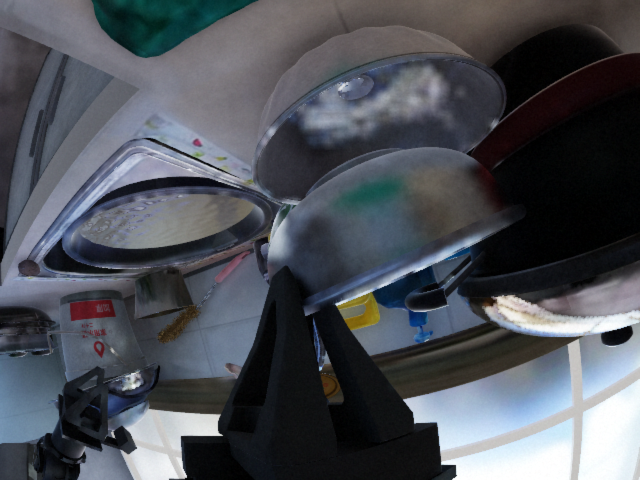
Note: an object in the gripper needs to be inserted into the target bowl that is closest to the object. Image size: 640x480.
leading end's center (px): [359, 183]
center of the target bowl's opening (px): [386, 153]
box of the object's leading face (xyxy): [302, 147, 413, 212]
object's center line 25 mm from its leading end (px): [376, 217]
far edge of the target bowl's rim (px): [394, 188]
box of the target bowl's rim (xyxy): [256, 61, 503, 204]
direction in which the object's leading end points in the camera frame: [-0.36, -0.90, 0.24]
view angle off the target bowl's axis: 67 degrees
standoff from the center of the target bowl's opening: 18.0 mm
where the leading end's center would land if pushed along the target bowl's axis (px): [351, 159]
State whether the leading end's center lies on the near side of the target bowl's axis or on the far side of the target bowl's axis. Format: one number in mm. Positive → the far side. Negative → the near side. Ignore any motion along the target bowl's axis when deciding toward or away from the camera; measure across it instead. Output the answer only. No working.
-10.0
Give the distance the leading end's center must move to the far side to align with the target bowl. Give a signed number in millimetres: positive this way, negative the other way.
10.0
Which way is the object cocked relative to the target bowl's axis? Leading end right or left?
left
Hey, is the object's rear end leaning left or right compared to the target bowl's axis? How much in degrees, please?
7 degrees right
